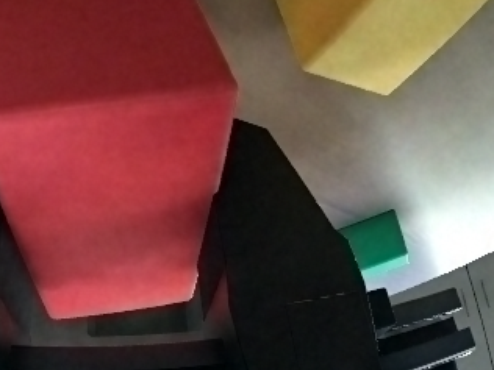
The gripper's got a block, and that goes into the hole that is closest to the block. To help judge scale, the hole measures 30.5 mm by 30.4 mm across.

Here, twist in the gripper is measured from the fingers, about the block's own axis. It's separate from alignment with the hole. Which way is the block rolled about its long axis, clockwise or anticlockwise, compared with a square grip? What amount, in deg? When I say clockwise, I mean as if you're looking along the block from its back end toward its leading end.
6 degrees anticlockwise
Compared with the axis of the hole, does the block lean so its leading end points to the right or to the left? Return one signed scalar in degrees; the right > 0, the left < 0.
1
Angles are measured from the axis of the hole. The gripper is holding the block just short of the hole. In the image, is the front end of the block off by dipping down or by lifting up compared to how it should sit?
down
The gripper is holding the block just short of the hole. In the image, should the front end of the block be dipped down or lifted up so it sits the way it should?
up
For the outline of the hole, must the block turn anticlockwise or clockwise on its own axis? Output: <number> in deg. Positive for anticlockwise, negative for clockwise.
-6
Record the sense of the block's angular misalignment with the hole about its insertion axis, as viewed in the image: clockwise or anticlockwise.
anticlockwise
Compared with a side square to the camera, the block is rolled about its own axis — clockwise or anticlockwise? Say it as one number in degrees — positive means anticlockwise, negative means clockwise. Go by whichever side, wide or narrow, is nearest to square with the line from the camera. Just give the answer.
3
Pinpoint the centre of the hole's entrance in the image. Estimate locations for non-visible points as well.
x=142, y=281
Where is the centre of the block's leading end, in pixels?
x=112, y=251
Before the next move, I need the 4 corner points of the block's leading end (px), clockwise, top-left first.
x=42, y=204, x=165, y=188, x=193, y=301, x=49, y=321
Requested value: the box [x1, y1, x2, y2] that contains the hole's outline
[86, 226, 204, 336]
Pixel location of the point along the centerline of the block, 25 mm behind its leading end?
x=106, y=188
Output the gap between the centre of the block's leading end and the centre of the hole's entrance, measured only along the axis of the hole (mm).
28.0
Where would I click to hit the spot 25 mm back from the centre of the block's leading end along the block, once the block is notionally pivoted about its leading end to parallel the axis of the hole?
x=107, y=206
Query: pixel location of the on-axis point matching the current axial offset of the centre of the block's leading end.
x=146, y=248
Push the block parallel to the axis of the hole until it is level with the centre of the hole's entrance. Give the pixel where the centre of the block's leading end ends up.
x=115, y=283
